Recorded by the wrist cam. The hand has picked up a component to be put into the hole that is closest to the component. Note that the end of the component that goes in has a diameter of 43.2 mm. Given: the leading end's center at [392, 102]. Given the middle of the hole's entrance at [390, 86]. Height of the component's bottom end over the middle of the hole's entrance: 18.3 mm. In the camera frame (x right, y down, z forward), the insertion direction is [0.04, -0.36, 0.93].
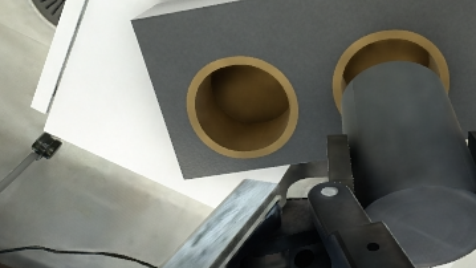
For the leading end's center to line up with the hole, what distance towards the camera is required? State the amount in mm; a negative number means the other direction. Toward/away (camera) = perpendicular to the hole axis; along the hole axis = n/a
-1

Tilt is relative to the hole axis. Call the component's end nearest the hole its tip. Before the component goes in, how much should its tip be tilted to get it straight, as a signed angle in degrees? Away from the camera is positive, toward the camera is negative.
+16°
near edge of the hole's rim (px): [379, 39]
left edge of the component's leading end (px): [342, 113]
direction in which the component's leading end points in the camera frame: [-0.02, -0.61, 0.80]
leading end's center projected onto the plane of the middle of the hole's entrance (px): [388, 85]
